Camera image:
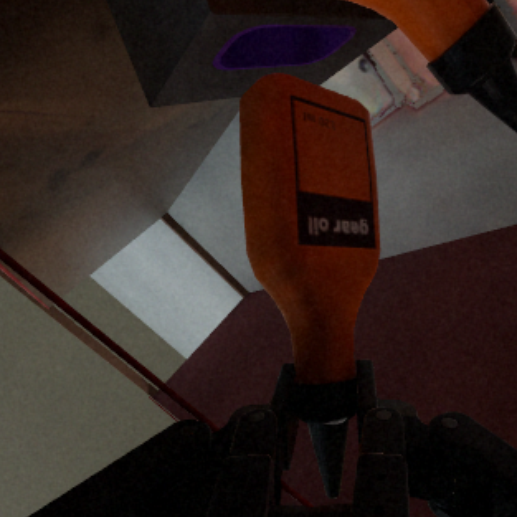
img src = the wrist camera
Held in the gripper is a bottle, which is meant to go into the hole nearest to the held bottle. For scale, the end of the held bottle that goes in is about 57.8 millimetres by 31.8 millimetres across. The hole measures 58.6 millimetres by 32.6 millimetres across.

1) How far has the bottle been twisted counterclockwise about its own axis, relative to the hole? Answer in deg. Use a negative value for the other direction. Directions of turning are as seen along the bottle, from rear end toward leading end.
-1

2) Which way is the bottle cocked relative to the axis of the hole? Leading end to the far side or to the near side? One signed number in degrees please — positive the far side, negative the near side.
17

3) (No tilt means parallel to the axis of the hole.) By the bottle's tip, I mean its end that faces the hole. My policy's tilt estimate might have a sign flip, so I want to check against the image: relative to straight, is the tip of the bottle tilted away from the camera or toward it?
The tip is tilted away from the camera.

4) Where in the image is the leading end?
x=307, y=102

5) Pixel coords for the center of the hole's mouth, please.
x=288, y=48

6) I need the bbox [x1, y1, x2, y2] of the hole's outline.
[219, 26, 350, 68]

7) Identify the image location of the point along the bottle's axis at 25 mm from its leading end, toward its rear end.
x=311, y=157

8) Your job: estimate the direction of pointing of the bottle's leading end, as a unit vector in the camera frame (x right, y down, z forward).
[-0.07, -0.99, 0.13]

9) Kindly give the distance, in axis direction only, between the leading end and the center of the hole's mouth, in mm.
23 mm

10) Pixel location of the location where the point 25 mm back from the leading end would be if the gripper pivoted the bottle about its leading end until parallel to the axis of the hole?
x=326, y=158

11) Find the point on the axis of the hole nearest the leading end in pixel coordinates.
x=306, y=102

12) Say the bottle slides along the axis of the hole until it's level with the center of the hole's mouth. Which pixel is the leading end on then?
x=288, y=48
